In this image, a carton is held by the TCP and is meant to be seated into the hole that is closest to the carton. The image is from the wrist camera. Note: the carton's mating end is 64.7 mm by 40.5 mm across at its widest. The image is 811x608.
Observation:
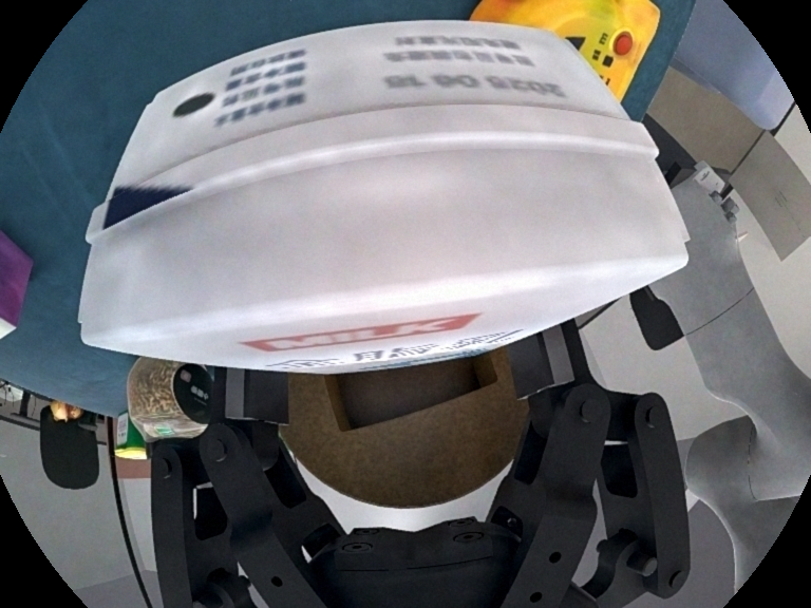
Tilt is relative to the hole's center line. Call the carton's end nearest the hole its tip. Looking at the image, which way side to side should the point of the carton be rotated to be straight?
Left
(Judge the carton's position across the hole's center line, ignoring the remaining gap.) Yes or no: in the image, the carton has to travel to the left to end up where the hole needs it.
No
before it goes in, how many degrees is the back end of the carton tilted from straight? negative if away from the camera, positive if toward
+12°
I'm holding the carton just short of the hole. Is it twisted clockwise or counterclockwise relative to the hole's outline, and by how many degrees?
Clockwise, 11 degrees.
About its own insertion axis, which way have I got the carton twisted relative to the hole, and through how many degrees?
Clockwise, through 11 degrees.
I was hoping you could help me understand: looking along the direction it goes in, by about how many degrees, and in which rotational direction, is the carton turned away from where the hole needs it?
11° clockwise
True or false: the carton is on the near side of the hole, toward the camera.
False
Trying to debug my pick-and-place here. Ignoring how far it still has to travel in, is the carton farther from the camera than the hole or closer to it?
Farther
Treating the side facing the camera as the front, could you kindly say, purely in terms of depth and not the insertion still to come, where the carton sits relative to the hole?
Behind it
